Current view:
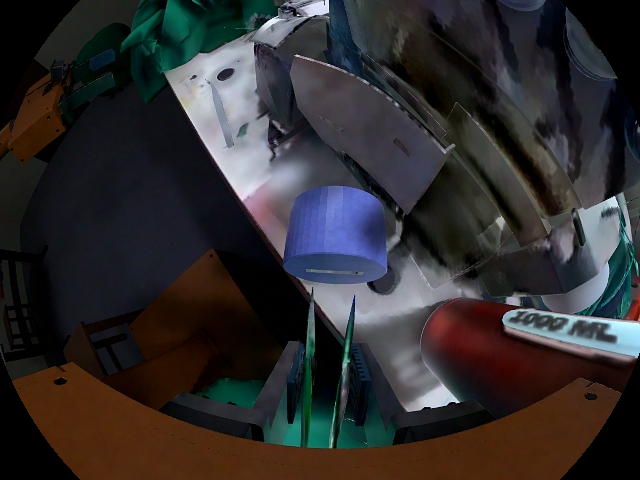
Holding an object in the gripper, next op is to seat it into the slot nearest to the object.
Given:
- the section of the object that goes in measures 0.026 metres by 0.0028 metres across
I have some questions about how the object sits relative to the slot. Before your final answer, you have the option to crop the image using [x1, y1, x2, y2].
[210, 240, 440, 470]
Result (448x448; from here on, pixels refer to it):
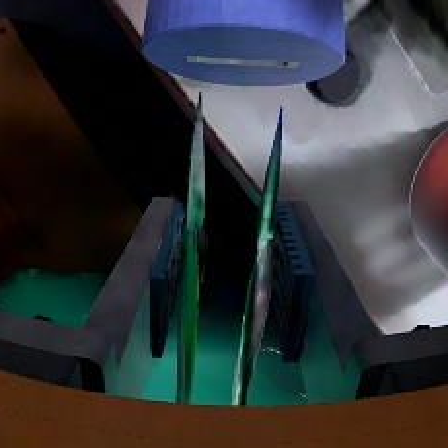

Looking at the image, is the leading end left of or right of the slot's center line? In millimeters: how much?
0 mm

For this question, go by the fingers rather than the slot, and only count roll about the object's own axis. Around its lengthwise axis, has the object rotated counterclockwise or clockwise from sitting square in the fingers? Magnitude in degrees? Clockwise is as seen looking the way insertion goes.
11° clockwise

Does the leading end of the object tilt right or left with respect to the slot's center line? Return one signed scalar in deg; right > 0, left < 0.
+1

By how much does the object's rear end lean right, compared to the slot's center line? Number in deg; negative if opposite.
-1

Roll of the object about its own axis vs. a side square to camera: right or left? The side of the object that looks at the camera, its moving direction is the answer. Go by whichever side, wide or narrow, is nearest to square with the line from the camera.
Right

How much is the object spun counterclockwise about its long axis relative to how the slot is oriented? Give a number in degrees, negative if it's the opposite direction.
-12

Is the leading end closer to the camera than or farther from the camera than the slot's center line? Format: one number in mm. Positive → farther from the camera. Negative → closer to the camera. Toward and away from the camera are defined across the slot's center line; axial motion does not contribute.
-8

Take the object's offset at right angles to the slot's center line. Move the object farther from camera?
Yes

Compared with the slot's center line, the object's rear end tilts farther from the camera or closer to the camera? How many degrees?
1° farther
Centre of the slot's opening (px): x=242, y=62
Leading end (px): x=241, y=96
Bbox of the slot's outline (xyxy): [197, 57, 288, 67]
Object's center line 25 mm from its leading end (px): x=234, y=182
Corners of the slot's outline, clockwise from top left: x=197, y=57, x=288, y=62, x=286, y=67, x=198, y=62
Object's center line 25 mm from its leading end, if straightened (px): x=236, y=182
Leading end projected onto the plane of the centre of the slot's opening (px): x=244, y=55
